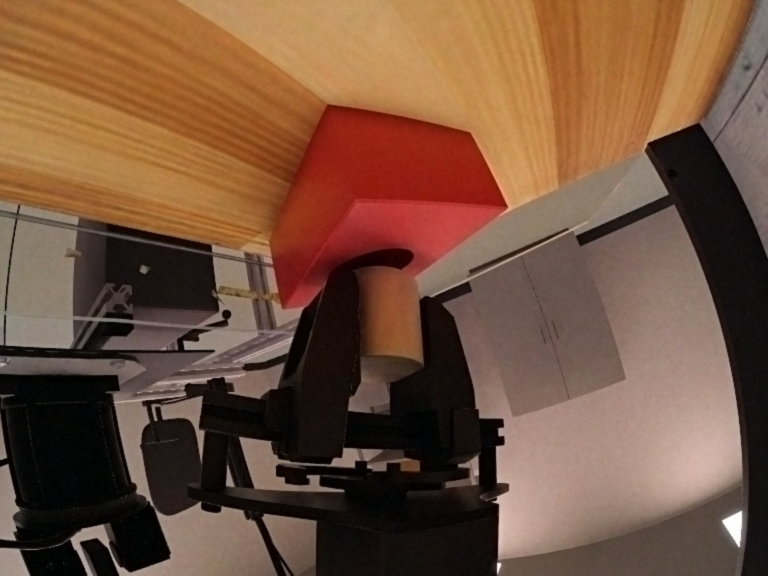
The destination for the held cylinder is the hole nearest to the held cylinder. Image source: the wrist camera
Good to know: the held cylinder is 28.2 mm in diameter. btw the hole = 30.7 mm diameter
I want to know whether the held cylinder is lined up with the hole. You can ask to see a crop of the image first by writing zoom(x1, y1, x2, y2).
zoom(250, 200, 470, 420)
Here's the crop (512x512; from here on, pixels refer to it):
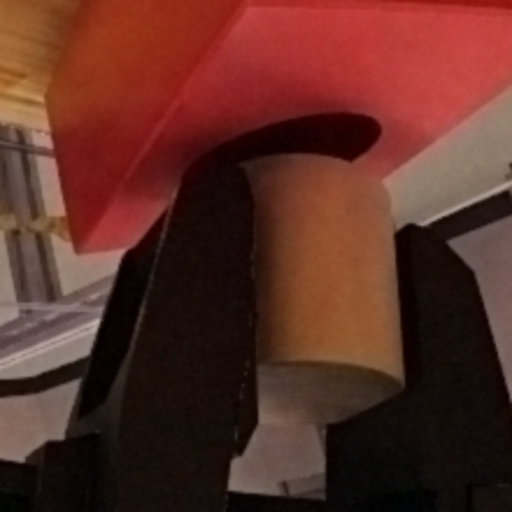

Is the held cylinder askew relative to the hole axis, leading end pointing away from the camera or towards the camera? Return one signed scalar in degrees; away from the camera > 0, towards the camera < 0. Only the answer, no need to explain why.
+17

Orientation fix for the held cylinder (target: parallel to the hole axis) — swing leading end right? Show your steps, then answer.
Leading end at [295, 206]
20 mm back along its center line: [296, 331]
If it were straight, that would be at [334, 335]
The difference has a component of 33.7 px left
At about 7.18 px/mm, that's 33.7 / 7.18 = 4.7 mm
Its tail end leans asin(4.7 / 20) = 14° that way, so its leading end points right
Answer: no
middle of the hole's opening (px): [282, 159]
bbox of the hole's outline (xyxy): [180, 112, 381, 199]
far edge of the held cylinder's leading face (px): [302, 250]
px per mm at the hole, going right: 6.8
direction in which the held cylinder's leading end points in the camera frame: [-0.02, -0.85, 0.52]
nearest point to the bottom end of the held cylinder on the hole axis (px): [294, 202]
